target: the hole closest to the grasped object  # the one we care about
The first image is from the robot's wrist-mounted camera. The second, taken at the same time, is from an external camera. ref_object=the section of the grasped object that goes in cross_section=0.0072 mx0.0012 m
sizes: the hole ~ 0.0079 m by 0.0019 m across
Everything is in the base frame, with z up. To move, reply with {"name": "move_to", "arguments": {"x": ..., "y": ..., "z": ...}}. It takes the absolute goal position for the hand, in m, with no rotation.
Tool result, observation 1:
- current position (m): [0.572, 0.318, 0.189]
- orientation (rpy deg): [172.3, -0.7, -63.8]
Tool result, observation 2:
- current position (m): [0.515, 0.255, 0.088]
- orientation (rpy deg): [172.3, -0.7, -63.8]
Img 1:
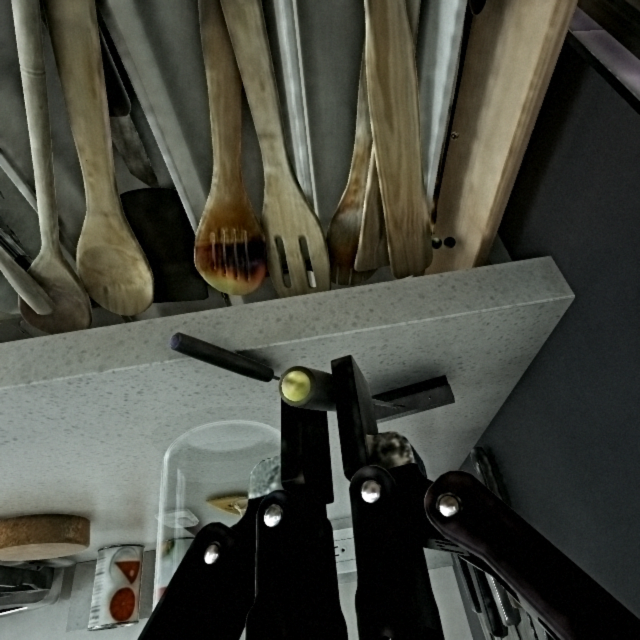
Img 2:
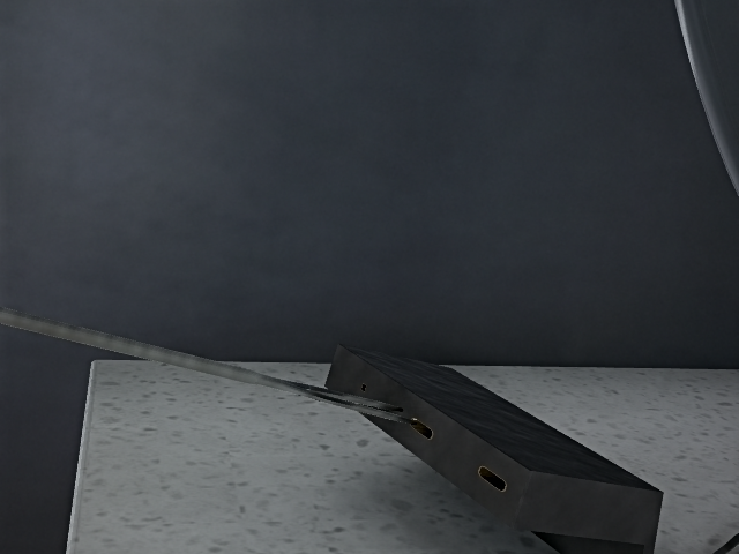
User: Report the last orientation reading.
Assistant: [172.3, -0.7, -63.8]
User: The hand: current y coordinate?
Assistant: 0.255
